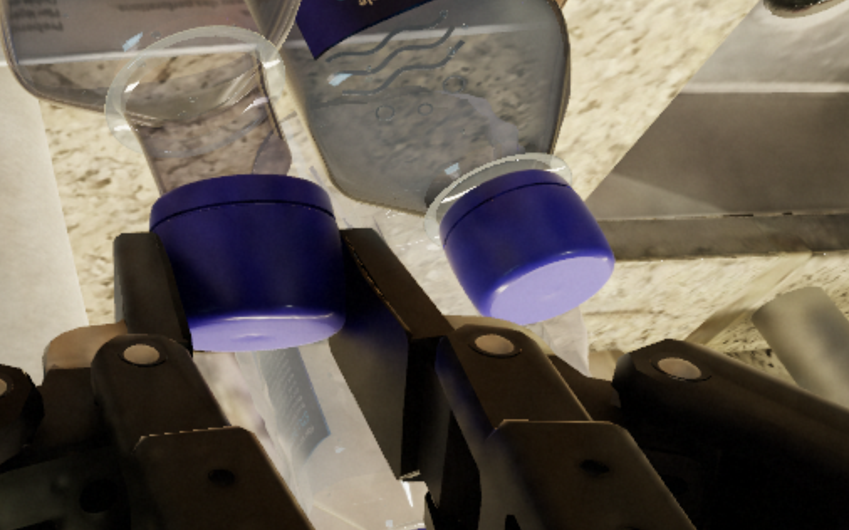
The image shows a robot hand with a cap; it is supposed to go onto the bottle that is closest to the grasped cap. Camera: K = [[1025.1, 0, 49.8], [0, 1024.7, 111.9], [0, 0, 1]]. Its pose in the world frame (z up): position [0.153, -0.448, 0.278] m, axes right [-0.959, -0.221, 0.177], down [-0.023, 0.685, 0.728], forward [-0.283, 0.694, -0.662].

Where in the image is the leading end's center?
(238,202)

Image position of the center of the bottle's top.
(225,176)

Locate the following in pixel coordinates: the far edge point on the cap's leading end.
(253,227)

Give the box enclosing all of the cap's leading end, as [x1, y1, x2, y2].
[149, 172, 330, 229]

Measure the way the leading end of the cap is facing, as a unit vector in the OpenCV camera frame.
[-0.02, -0.92, 0.40]

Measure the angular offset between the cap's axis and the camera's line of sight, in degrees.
72.0°

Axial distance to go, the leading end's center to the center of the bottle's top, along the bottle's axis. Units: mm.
6 mm

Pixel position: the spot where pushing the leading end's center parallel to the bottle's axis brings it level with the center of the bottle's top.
(227,174)

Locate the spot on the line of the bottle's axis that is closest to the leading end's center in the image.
(236,204)

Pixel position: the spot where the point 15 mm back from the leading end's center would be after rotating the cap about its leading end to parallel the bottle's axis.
(267,279)

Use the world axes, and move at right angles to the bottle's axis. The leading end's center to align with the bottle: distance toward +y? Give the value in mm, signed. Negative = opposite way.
0

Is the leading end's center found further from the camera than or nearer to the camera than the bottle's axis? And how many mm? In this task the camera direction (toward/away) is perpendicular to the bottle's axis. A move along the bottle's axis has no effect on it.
0 mm

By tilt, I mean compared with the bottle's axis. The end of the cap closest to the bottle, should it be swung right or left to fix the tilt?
It should be swung left.

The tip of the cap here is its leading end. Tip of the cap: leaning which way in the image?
Right

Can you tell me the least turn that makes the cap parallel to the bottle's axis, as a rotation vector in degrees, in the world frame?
[20, -4, 0]

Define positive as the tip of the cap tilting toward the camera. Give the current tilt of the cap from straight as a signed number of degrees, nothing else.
15.0

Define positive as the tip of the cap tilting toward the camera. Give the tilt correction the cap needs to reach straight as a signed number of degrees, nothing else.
-15.0

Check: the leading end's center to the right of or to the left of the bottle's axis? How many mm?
0 mm

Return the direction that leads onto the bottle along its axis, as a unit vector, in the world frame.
[0.00, 0.00, -1.00]
